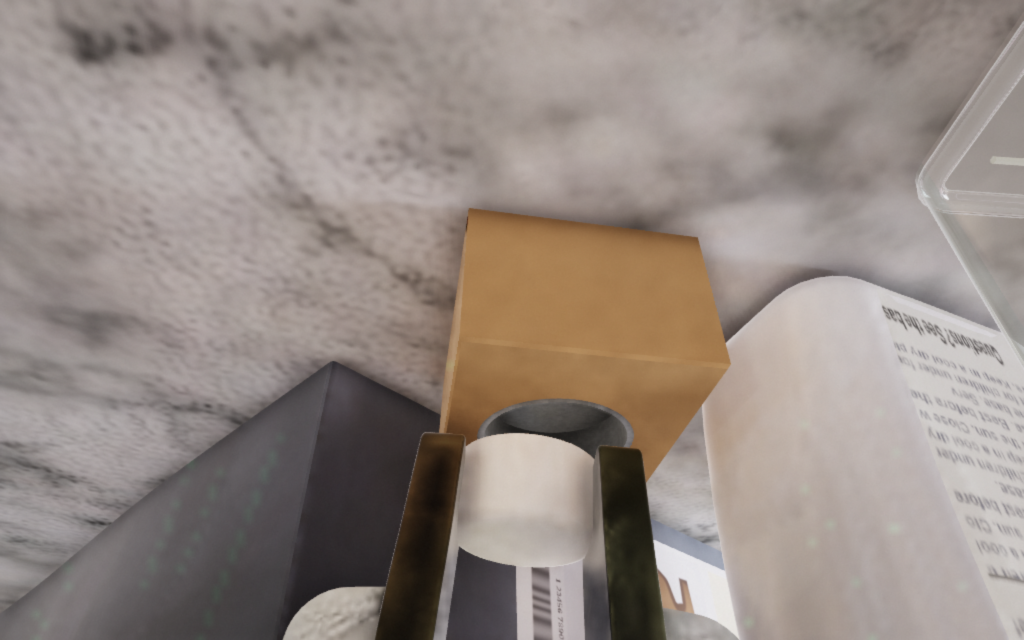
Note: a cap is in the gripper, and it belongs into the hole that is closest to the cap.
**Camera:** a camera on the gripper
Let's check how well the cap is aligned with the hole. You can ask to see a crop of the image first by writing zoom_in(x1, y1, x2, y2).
zoom_in(350, 330, 650, 630)
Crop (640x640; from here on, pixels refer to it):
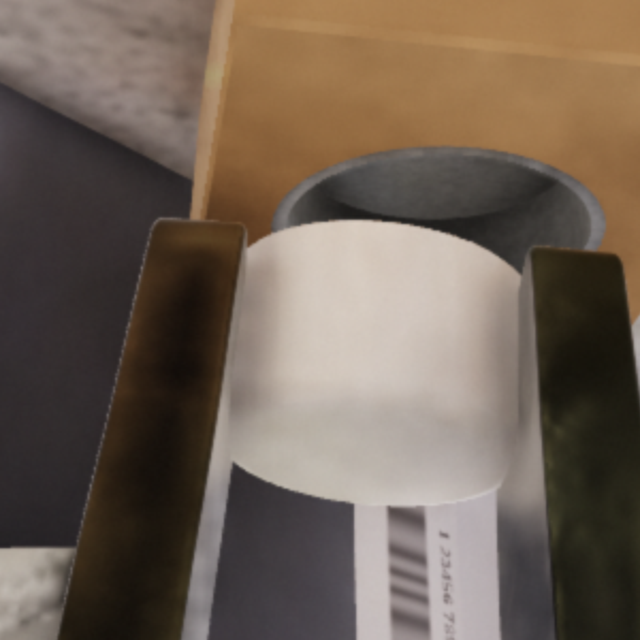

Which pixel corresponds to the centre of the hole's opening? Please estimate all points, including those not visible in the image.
(438, 233)

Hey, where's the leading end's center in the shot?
(380, 292)

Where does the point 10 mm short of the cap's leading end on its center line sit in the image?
(371, 408)

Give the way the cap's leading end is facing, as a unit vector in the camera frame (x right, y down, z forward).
[0.09, -0.77, 0.64]

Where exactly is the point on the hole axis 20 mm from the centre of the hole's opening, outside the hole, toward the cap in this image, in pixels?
(448, 469)

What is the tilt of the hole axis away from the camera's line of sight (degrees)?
61

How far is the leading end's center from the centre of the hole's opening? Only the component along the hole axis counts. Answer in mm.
4.6 mm

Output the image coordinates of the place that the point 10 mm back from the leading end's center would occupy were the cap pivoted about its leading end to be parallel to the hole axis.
(382, 408)

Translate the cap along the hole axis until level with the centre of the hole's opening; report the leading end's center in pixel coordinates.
(380, 242)

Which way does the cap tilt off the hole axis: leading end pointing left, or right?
right

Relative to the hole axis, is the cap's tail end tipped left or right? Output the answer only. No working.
left

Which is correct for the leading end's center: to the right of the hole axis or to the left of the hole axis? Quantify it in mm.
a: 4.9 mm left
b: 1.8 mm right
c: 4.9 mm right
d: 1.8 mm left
a

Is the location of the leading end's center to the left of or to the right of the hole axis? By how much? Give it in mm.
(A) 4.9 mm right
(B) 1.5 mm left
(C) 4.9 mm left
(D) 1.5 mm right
C

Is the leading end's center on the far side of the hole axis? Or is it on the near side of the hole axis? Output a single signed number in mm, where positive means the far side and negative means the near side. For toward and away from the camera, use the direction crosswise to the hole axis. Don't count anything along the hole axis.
1.4

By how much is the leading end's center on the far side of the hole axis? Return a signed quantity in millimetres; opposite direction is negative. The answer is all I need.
1.4
